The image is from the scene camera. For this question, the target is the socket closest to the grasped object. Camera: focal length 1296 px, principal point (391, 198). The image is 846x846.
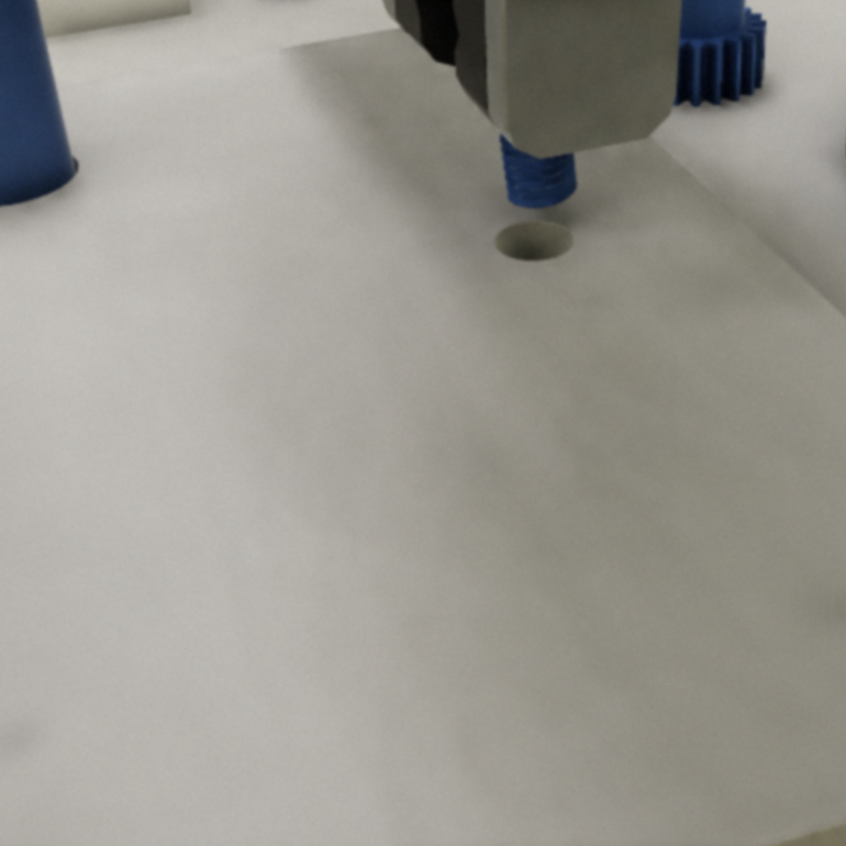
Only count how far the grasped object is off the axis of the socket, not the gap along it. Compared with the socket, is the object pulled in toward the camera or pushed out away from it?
Pushed out

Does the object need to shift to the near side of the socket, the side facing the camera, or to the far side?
near

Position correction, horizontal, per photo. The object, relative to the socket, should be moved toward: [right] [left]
Left

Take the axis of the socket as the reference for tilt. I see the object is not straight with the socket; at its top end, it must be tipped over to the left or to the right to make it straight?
It must be tipped to the right.

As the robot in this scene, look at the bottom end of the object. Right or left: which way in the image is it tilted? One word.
right

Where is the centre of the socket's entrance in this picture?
(534, 239)

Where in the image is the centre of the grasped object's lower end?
(542, 190)

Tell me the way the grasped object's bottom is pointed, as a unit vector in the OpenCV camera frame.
[0.16, 0.85, 0.49]

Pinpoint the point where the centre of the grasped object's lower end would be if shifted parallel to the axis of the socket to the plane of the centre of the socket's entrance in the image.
(543, 217)
